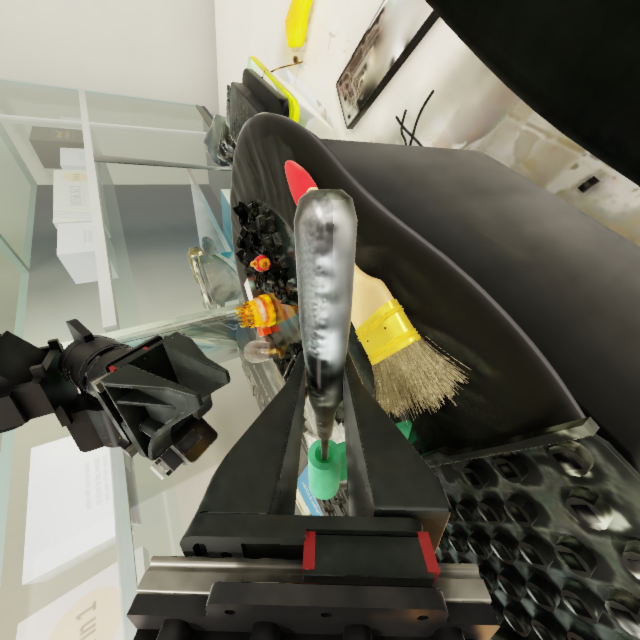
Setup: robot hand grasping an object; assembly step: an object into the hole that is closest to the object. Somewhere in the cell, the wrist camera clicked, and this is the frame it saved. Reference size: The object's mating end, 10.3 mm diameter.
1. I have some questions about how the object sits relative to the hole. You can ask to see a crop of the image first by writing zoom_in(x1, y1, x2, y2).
zoom_in(280, 390, 380, 490)
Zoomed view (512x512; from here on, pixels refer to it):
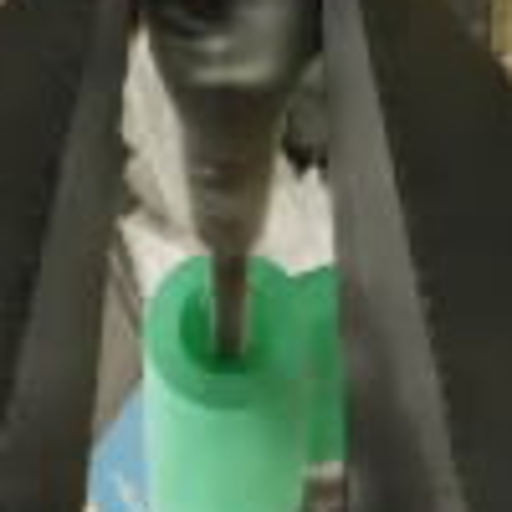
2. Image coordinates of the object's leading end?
[228, 345]
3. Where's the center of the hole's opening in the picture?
[228, 325]
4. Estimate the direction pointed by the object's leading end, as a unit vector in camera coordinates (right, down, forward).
[0.01, 0.89, 0.46]
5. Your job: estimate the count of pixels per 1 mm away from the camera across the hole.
7.4
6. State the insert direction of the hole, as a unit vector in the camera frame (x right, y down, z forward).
[0.00, 0.87, 0.50]
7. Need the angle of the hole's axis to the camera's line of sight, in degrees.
32°
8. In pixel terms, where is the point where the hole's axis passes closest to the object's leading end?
[228, 311]
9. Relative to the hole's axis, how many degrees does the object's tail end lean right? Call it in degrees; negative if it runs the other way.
-1
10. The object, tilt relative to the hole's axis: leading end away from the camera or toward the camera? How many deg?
Toward, 3°
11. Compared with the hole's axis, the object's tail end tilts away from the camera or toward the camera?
Away
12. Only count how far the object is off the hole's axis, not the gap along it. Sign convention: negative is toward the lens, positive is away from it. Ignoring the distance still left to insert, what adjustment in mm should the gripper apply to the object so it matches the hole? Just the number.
4.5
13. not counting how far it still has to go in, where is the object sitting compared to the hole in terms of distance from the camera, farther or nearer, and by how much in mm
nearer, 4.5 mm
